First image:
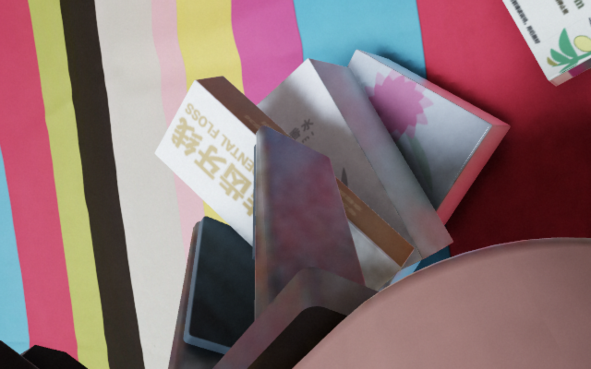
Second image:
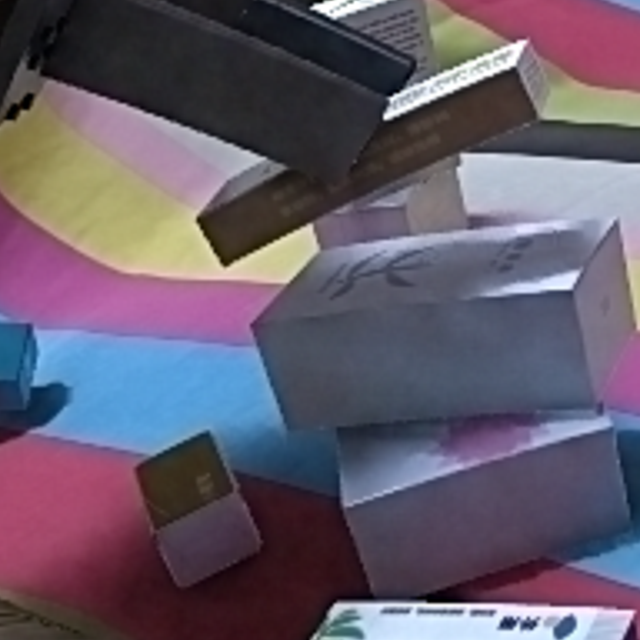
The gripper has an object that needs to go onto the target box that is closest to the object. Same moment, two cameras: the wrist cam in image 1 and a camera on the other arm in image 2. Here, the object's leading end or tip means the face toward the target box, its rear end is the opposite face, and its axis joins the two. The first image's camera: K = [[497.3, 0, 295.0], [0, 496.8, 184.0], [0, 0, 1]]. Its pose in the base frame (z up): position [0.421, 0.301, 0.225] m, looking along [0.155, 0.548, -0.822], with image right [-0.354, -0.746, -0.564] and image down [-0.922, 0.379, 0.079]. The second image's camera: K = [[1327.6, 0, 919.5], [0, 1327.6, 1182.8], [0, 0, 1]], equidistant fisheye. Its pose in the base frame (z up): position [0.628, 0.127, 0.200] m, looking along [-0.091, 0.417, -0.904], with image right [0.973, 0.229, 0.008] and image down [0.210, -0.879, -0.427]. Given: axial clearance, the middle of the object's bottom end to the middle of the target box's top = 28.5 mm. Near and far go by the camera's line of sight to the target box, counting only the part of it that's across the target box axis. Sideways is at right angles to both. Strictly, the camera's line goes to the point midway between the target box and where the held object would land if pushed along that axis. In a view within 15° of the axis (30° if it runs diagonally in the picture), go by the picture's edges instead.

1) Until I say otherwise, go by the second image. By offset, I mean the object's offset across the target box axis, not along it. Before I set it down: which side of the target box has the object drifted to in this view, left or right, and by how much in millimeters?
Left, 5 millimeters

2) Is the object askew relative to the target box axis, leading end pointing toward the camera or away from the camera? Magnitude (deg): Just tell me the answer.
toward, 6.1°

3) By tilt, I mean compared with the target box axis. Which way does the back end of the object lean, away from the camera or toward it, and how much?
Away from the camera, 6.1 degrees.

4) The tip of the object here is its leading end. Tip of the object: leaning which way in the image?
Right

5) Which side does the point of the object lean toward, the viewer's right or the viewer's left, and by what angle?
The viewer's right, 12.3°

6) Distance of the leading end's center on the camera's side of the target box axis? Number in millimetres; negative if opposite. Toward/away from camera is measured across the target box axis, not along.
+2

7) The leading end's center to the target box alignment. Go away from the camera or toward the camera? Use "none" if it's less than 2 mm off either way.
away

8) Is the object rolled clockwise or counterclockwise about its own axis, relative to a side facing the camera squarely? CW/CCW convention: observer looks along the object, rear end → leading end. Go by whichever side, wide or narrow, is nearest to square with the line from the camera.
clockwise

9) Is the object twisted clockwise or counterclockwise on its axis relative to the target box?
counterclockwise

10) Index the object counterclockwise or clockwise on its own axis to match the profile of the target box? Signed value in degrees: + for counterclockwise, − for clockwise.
-14.4
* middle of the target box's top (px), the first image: (320, 182)
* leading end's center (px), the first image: (289, 191)
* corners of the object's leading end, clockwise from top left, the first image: (222, 74), (415, 247), (354, 306), (183, 144)
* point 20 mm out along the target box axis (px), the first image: (289, 186)
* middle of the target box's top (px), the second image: (431, 264)
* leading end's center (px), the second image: (386, 173)
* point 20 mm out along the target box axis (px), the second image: (415, 194)
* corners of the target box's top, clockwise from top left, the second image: (316, 249), (620, 215), (571, 288), (246, 326)
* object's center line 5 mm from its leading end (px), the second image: (377, 156)
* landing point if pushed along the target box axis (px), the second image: (411, 274)
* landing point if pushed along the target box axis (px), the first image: (334, 184)
